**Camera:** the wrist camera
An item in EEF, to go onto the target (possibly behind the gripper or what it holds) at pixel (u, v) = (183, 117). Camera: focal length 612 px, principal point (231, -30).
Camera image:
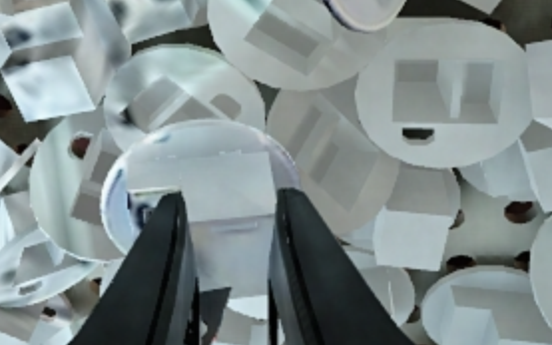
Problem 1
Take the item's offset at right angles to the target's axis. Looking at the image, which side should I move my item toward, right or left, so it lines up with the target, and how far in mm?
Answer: Left, 7 mm
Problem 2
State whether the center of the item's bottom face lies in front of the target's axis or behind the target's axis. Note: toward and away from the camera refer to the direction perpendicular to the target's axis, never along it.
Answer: In front
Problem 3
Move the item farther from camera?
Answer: Yes
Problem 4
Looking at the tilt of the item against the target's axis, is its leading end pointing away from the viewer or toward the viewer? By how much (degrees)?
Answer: Away, 4 deg
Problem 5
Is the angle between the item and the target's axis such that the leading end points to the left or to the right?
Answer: Left
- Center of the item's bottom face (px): (202, 193)
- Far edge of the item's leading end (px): (184, 265)
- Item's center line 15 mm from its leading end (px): (207, 267)
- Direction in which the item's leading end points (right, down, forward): [-0.10, -0.39, 0.91]
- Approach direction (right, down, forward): [0.11, -0.42, 0.90]
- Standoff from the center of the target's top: 21 mm
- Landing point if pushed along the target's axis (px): (218, 115)
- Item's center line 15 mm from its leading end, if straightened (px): (186, 269)
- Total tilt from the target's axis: 12 deg
